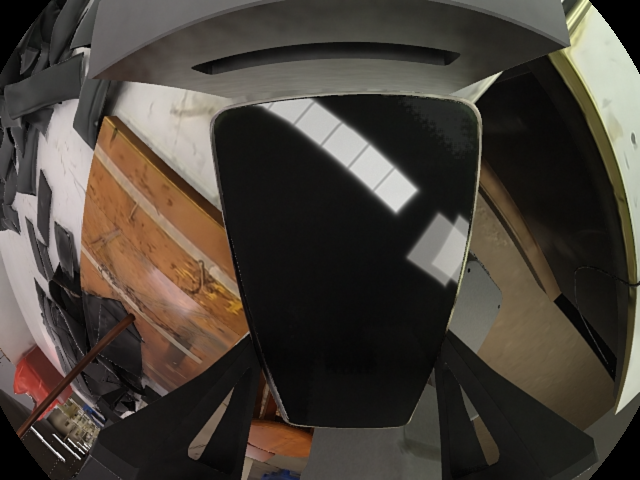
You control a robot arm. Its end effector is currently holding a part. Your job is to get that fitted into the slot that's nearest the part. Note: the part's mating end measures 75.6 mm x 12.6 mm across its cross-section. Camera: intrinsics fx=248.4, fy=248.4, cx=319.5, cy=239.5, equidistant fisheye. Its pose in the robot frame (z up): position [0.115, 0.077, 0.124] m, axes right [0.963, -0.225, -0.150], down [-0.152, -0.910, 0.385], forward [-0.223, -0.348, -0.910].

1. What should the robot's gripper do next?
Tilt the part's rear end 3 degrees left, pivoting on its leading end. Roll it 2 degrees counterclockwise, as seen from its rear end. Shift the part 6 mm left and 3 mm to the far side. Then guide it straight in.
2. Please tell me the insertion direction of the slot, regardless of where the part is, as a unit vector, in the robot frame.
[0.22, 0.98, 0.00]
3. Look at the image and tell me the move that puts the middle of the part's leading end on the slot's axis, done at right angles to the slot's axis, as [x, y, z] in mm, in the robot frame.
[-6.4, 1.4, -2.0]
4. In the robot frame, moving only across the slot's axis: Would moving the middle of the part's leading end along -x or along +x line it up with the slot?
-x
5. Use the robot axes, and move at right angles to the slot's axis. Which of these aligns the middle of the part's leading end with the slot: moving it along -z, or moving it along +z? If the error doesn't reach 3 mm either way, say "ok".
ok
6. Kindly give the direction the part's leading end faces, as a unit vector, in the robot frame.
[0.17, 0.99, 0.02]
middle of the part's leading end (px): [341, 92]
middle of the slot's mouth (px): [317, 51]
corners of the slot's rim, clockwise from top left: [187, 68], [463, 53], [446, 66], [211, 75]
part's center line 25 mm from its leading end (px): [345, 182]
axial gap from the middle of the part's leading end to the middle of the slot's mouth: 13 mm
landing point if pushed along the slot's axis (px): [340, 48]
